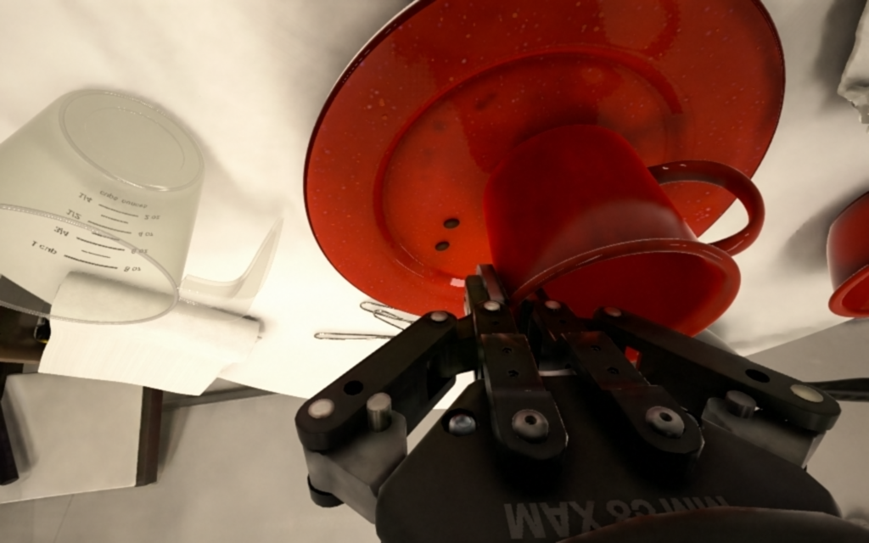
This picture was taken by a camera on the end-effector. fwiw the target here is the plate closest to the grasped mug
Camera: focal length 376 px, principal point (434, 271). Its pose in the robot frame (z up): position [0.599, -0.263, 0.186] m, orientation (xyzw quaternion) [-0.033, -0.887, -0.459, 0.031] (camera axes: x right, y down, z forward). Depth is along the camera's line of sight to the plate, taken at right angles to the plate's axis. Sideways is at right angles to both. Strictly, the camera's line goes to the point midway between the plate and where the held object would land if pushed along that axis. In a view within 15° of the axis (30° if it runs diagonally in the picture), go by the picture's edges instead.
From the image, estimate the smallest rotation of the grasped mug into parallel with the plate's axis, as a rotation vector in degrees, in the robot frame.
[-4, -2, 0]
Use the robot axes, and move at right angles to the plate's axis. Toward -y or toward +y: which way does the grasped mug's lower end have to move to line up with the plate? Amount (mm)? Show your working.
Move to the right ≈ -15.1 mm, along [-0.91, -0.42, 0.00]
Move away from the viewer ≈ 14.8 mm, along [-0.42, 0.91, 0.00]
y: -15.1 × -0.42 + 14.8 × 0.91 = 19.8 mm
Answer: +y, 19.8 mm
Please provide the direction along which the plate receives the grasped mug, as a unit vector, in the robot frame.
[0.00, 0.00, -1.00]
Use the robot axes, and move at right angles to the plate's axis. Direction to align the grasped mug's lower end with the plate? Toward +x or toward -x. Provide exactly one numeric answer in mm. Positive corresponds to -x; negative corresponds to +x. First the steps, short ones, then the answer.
Move to the right ≈ -15.1 mm, along [-0.91, -0.42, 0.00]
Move away from the viewer ≈ 14.8 mm, along [-0.42, 0.91, 0.00]
x: -15.1 × -0.91 + 14.8 × -0.42 = 7.5 mm
Answer: -7.5
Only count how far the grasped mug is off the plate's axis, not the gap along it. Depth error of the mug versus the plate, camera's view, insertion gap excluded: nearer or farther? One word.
nearer
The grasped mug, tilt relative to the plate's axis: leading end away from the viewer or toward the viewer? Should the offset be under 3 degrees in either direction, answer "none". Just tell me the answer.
away
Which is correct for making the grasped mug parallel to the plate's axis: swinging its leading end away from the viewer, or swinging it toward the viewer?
toward
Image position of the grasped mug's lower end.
(556, 192)
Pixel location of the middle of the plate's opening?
(531, 206)
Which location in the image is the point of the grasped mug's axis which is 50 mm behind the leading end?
(585, 263)
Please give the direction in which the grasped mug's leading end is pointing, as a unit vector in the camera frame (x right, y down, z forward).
[-0.05, -0.77, 0.63]
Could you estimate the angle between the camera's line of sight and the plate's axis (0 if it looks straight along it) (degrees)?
48 degrees
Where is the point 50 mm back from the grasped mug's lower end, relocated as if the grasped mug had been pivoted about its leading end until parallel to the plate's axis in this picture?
(586, 267)
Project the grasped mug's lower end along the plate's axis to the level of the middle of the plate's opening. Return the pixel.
(551, 179)
